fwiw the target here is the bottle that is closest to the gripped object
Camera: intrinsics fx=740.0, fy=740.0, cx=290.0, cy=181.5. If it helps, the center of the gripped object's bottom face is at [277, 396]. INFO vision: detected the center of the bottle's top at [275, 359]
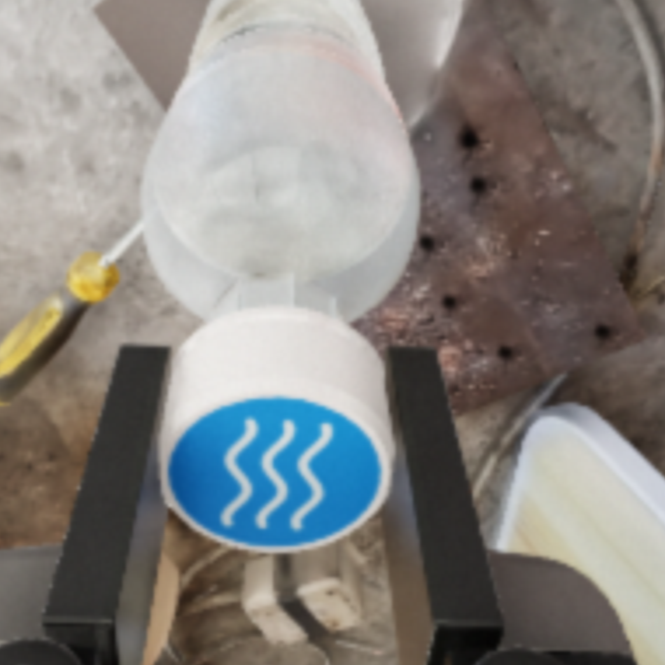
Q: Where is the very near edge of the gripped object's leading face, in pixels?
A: [278, 305]
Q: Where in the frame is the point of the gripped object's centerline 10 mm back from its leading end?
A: [276, 451]
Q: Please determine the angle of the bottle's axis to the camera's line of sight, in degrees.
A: 41°
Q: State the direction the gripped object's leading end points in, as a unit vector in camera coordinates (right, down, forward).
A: [0.00, -0.46, 0.89]
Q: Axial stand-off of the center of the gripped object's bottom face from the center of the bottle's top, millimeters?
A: 27.6 mm
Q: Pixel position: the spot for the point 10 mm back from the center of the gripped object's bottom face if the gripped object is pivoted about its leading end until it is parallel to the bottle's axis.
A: [276, 451]
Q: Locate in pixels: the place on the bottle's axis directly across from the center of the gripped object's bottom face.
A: [273, 481]
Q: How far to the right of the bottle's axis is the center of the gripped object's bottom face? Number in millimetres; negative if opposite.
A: +0.3
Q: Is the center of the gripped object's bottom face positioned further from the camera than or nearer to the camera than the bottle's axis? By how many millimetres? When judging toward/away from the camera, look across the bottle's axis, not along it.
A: Nearer, 16.9 mm
